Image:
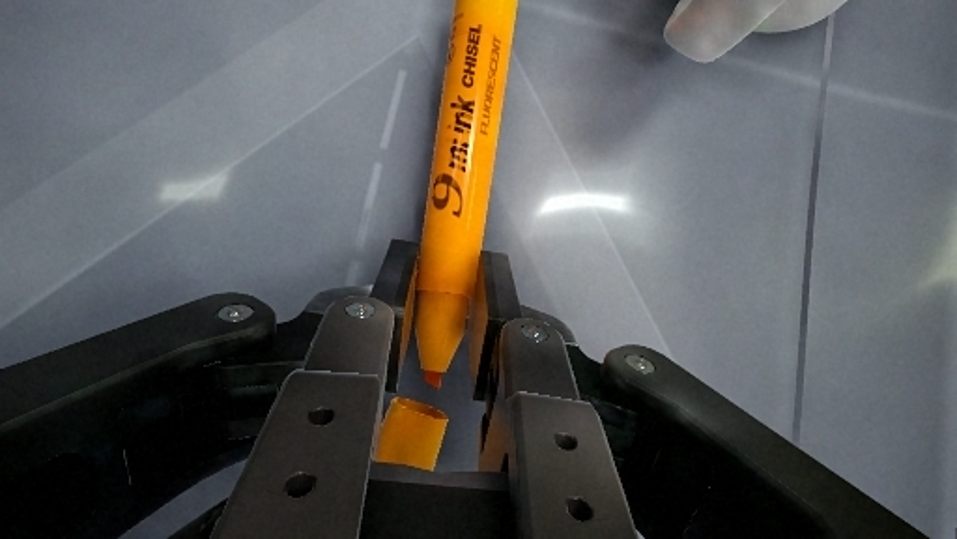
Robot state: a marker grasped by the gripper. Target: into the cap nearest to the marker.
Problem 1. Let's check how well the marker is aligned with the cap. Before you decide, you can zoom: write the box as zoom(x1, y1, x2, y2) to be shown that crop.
zoom(350, 260, 540, 450)
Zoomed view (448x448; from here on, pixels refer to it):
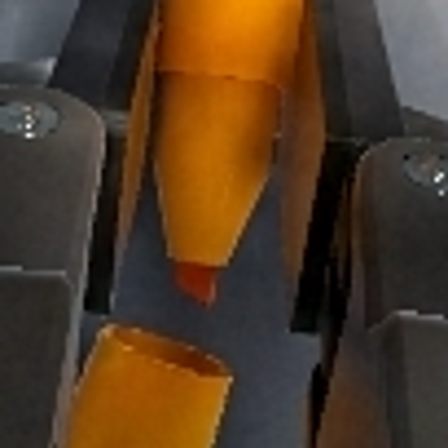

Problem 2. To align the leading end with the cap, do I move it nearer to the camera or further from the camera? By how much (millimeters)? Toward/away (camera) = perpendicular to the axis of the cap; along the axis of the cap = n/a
Can't tell exactly from this view: somewhere between 10.0 mm nearer and 1.0 mm further. I'd look again from closer, or from another side.

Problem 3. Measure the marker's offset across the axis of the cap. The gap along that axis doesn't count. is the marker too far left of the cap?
no

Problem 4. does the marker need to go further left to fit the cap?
yes

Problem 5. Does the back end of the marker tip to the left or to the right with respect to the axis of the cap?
Left

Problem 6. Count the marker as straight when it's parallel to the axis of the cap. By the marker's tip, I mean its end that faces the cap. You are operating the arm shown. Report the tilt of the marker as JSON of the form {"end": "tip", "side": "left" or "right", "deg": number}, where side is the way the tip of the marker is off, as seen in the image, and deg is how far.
{"end": "tip", "side": "right", "deg": 12}
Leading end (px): (196, 304)
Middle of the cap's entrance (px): (167, 350)
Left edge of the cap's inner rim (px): (110, 330)
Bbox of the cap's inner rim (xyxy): [110, 328, 223, 373]
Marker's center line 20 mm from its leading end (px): (220, 131)
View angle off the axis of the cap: 80°
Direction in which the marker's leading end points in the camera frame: [-0.13, 0.99, -0.10]
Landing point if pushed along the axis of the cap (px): (179, 353)
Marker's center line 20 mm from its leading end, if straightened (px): (253, 139)
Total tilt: 12°
